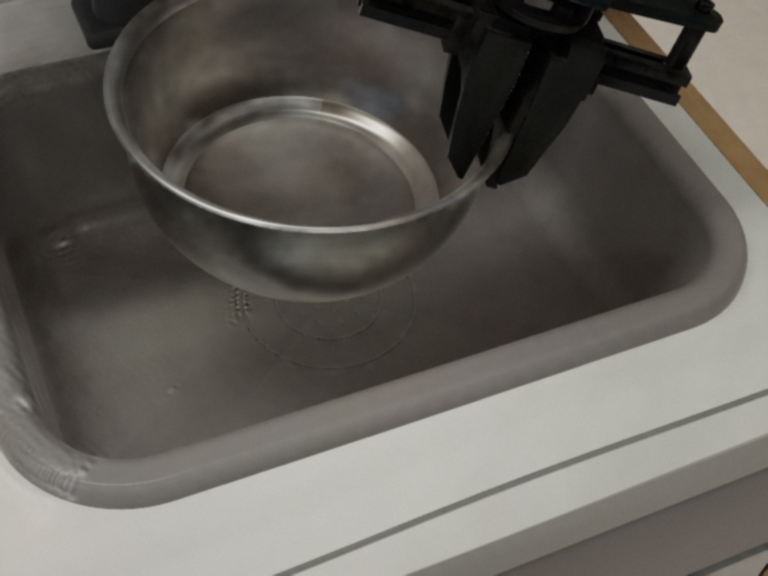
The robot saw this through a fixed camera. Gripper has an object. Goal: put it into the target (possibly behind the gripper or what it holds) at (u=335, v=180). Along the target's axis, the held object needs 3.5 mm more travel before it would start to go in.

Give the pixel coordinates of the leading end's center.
(301, 200)
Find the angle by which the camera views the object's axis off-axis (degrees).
43
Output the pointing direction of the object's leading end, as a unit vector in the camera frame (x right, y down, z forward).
[-0.14, 0.62, 0.77]
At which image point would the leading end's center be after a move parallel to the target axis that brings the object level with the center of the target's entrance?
(301, 208)
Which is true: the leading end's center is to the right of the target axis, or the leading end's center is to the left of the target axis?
Left
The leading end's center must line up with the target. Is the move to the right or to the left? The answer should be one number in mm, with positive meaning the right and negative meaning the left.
10.7
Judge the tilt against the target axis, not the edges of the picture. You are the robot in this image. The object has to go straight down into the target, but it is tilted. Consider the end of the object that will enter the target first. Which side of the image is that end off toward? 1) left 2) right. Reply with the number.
1
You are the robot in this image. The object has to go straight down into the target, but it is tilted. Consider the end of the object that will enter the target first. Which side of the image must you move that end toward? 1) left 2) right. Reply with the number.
2
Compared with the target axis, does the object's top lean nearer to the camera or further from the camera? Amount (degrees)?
1 degree nearer
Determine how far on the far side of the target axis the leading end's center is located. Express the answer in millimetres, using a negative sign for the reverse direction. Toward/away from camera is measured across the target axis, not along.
-13.0
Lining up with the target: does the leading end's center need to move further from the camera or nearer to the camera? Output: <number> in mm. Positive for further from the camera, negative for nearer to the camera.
13.0
